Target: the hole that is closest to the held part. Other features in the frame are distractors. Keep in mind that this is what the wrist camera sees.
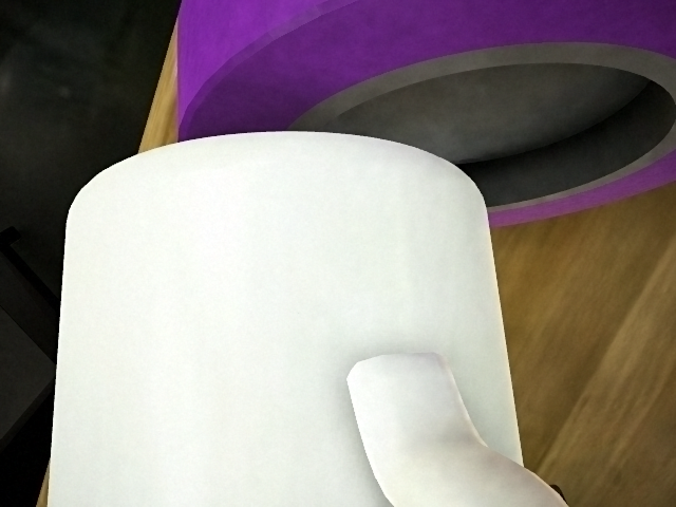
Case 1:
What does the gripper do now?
Move the held part 35.3 mm to the right and 13.1 mm away from the viewer. Then guide it straight in.
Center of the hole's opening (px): [477, 159]
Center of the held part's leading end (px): [285, 196]
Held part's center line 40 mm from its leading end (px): [296, 438]
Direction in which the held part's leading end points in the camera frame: [-0.06, -0.98, 0.21]
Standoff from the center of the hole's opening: 8.2 mm
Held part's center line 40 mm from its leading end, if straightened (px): [297, 439]
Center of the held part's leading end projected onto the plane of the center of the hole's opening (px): [282, 152]
